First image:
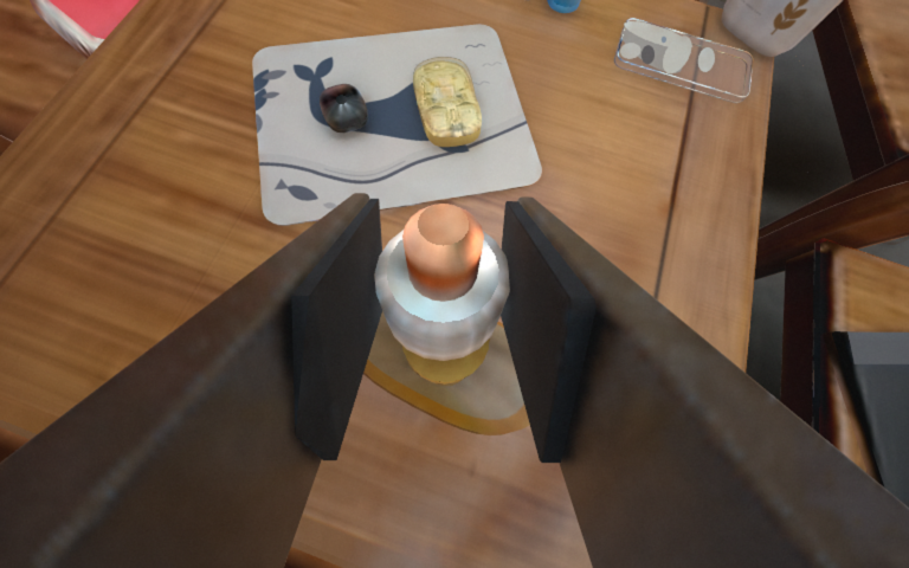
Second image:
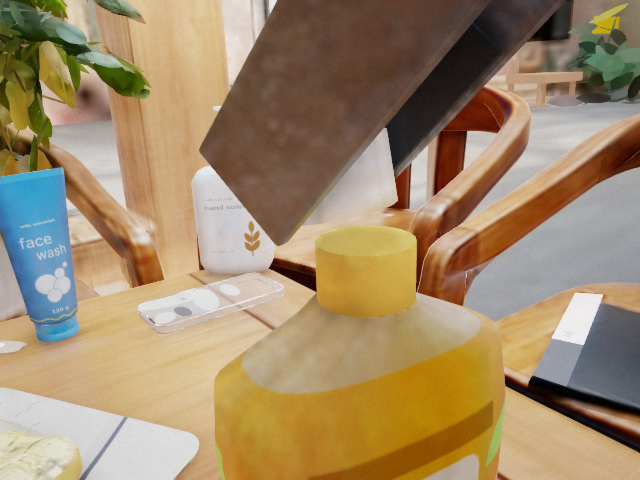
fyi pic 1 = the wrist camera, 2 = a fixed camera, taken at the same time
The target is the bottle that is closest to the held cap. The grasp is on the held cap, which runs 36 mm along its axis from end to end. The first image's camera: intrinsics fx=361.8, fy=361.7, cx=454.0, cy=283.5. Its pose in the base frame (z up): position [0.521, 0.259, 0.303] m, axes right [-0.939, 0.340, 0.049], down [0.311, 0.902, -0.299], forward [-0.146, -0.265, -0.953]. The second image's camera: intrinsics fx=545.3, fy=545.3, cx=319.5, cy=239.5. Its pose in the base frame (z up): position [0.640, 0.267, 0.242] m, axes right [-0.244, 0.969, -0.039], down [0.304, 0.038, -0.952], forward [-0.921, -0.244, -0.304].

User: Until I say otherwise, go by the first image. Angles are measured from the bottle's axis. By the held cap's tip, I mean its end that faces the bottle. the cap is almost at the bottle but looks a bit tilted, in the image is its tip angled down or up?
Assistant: its tip is angled down.

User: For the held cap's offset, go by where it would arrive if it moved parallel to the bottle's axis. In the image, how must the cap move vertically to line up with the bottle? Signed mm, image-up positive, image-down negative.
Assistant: -7.6 mm

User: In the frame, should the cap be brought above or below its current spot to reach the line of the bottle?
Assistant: Below
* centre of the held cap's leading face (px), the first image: (442, 304)
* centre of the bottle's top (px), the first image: (445, 336)
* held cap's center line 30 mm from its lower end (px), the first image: (443, 242)
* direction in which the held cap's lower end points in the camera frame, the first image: [-0.03, 0.45, 0.89]
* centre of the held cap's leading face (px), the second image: (336, 209)
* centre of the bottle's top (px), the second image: (365, 239)
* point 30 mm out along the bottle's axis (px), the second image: (363, 115)
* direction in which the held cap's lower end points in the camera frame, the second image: [0.18, 0.96, 0.22]
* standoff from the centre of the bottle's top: 7.1 mm
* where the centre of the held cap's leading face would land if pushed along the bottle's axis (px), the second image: (336, 236)
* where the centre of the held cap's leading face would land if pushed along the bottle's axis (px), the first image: (442, 310)

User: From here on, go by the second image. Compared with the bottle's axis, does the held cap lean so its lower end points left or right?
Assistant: right

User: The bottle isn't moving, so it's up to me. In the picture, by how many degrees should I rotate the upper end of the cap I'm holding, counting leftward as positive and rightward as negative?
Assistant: -9°

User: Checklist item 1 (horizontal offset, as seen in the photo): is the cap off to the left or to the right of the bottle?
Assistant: Left
